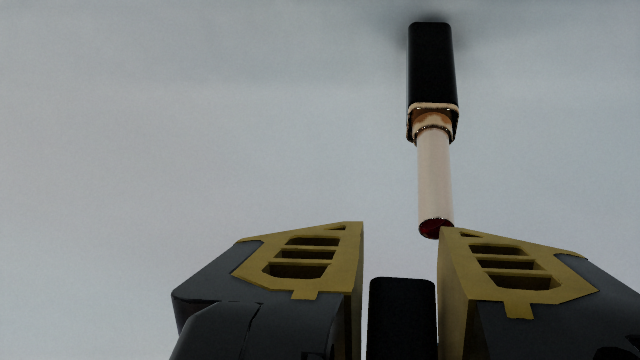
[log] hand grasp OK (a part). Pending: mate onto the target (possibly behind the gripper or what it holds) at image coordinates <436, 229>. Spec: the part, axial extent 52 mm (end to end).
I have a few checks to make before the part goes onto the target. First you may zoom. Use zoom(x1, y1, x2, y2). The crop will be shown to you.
zoom(270, 170, 460, 360)
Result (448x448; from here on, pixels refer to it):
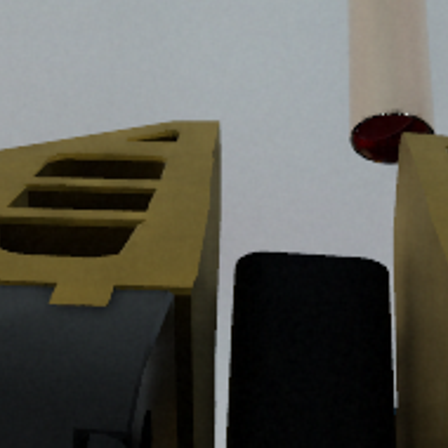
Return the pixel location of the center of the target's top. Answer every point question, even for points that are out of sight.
(392, 139)
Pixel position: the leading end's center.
(308, 295)
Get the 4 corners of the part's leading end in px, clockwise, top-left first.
(235, 249), (393, 259), (376, 339), (231, 329)
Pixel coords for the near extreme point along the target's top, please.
(393, 112)
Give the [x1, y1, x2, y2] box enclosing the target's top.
[348, 112, 436, 165]
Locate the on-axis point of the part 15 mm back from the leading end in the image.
(307, 438)
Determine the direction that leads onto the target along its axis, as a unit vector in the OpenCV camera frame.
[0.10, -0.73, 0.67]
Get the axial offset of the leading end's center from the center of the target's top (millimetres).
19.9 mm
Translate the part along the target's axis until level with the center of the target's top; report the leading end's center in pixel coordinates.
(309, 136)
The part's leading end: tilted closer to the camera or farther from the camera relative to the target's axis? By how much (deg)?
0°
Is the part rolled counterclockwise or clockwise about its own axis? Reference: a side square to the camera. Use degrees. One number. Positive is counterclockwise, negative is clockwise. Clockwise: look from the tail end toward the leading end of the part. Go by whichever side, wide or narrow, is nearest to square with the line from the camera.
-4
